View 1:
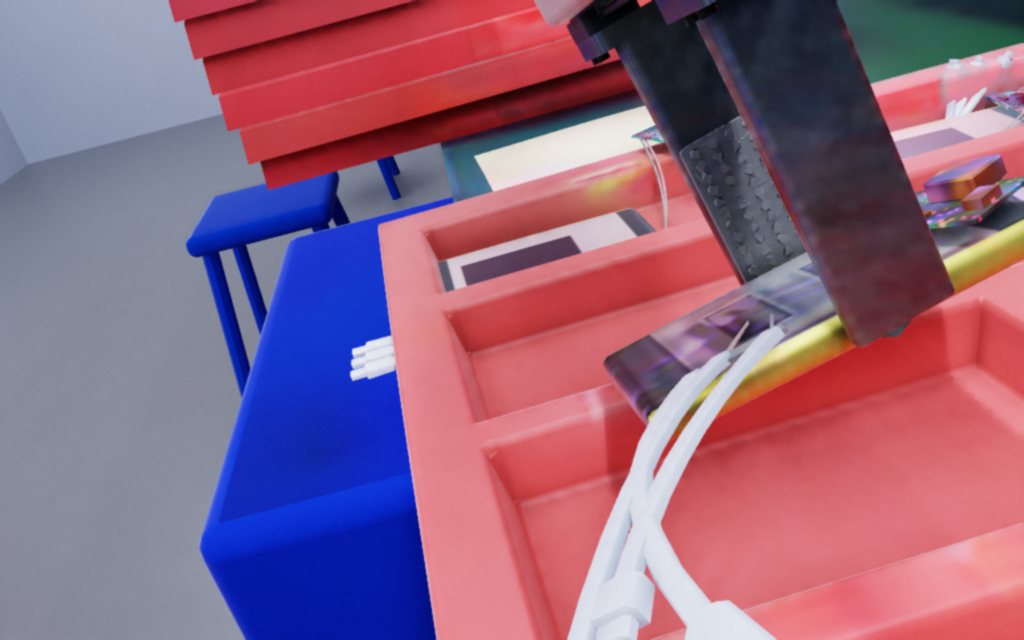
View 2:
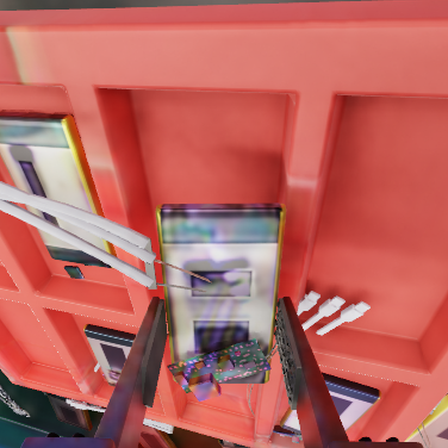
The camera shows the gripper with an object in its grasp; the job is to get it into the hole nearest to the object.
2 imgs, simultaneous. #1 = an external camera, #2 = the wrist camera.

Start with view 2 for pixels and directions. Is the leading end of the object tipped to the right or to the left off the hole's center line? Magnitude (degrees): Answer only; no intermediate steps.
10° left
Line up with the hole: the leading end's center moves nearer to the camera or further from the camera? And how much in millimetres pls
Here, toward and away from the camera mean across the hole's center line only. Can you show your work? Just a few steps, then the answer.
View 2: leading end at (221, 299), hole at (201, 243)
View 1: leading end at (816, 320), hole at (807, 449)
Let g be the gap along the axis, d the offset away from view 2's camera, and s the offset to the right in view 2
s ≈ 21.4 mm
In view 2 it looks 23.0 mm out along the axis: 0.69 g + 0.72 d - 0.06 s = 23.0
In view 1 it looks 5.1 mm across the axis (right is positive): 0.99 d - 0.13 s = 5.1
Solving: g = 26.9 mm, d = 8.0 mm
Answer: 8.0 mm nearer
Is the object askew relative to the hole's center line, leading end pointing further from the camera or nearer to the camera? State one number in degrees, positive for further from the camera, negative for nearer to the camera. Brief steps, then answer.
Leading end at (221, 299)
20 mm back along its center line: (220, 324)
If it were straight, that would be at (211, 329)
The difference has a component of 6.2 px nearer to the camera
At about 1.18 px/mm, that's 6.2 / 1.18 = 5.3 mm
Its back end leans asin(5.3 / 20) = 15° that way, so its leading end points further from the camera
Answer: 15
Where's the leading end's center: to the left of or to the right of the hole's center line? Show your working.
Leading end at (221, 299), hole at (201, 243)
Gap along the axis ≈ 26.8 mm
Pushed straight in, it lands at (232, 266)
Its miss has a component of 36.7 px to the right
Scale that way ≈ 1.71 px/mm
Offset = 36.7 / 1.71 = 21.5 mm
Answer: Right
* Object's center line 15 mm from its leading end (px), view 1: (796, 272)
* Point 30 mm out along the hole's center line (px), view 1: (799, 355)
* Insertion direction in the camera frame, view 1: [0.22, 0.86, 0.46]
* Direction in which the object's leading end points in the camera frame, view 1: [0.45, 0.86, 0.23]
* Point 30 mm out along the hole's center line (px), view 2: (185, 280)
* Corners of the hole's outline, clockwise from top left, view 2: (93, 84), (298, 93), (268, 342), (152, 319)
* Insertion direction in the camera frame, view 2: [0.27, -0.66, 0.70]
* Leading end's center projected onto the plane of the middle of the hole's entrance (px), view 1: (822, 400)
